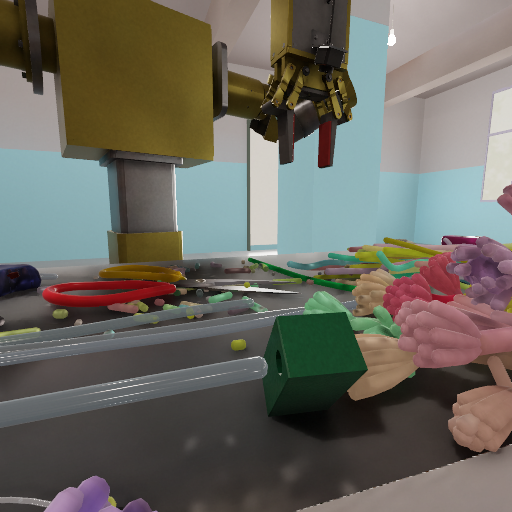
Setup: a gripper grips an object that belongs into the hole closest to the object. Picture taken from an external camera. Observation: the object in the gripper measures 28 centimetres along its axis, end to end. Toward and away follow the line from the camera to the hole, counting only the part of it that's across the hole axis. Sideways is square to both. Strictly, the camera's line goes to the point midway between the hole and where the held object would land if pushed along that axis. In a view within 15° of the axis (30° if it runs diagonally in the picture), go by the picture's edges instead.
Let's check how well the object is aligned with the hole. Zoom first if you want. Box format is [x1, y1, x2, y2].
[170, 300, 300, 430]
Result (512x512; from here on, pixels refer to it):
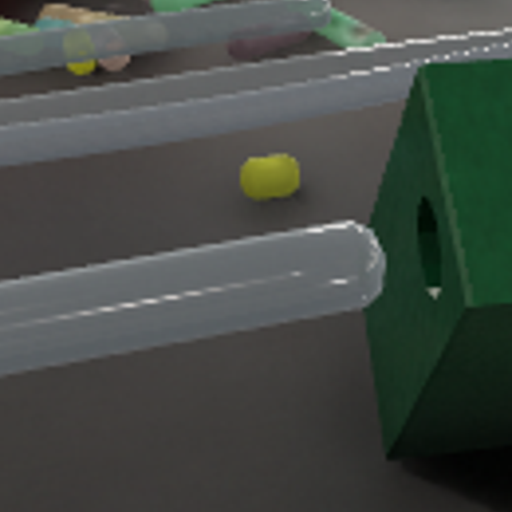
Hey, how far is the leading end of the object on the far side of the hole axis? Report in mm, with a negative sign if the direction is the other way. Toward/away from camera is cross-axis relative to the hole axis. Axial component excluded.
+1
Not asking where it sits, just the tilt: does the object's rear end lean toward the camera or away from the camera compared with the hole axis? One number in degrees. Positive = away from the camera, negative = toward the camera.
+4
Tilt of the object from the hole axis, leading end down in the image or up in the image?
up
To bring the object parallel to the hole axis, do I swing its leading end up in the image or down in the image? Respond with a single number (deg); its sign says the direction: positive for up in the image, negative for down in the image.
-5
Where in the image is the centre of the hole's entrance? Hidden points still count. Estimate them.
(429, 245)
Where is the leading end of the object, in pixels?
(384, 258)
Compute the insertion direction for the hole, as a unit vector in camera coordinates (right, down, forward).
[0.98, -0.03, 0.18]
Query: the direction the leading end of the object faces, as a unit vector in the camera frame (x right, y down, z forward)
[0.98, -0.13, 0.15]
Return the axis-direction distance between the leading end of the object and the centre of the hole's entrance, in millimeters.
4 mm
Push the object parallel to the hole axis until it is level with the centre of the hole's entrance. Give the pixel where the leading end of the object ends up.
(428, 254)
